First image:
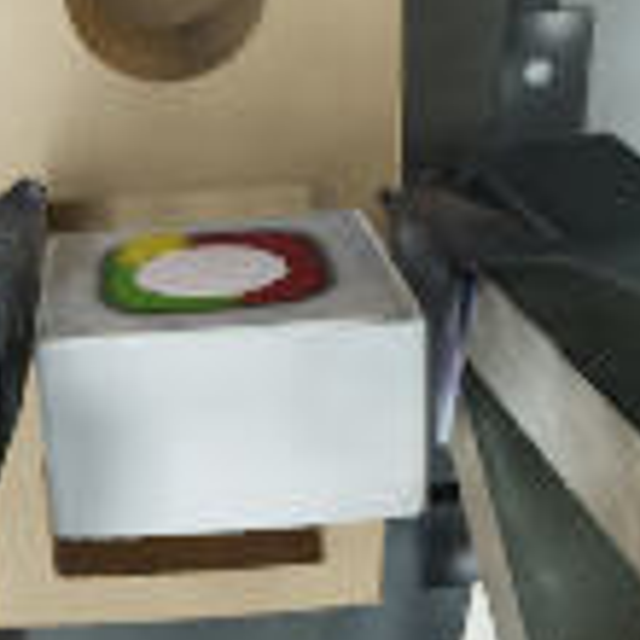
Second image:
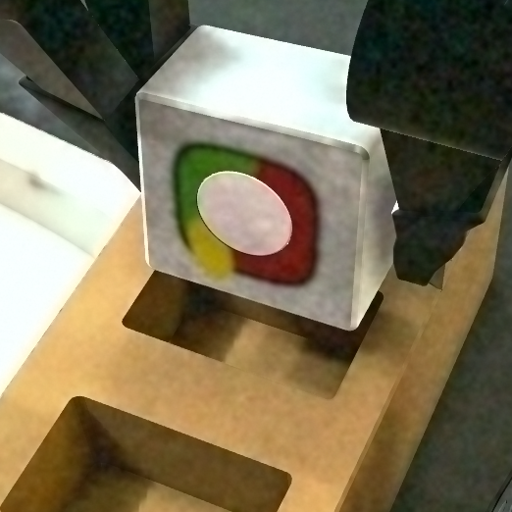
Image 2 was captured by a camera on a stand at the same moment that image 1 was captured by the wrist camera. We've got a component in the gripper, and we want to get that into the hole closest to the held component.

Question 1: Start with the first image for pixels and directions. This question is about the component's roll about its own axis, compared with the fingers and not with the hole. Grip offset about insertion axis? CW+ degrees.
-4°
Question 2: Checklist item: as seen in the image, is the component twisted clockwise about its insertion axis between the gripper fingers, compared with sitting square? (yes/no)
No
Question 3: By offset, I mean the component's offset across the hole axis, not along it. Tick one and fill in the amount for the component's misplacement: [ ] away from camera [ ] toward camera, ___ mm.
Toward camera, 3 mm
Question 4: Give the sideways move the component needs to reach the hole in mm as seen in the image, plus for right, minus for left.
-4 mm
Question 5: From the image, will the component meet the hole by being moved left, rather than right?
Yes
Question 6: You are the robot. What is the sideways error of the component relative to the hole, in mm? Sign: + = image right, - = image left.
+4 mm
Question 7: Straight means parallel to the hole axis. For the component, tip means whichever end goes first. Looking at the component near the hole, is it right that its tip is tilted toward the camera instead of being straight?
No
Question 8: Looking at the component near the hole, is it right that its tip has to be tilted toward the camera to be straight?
Yes
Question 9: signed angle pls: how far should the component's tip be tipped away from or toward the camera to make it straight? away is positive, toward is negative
-9°
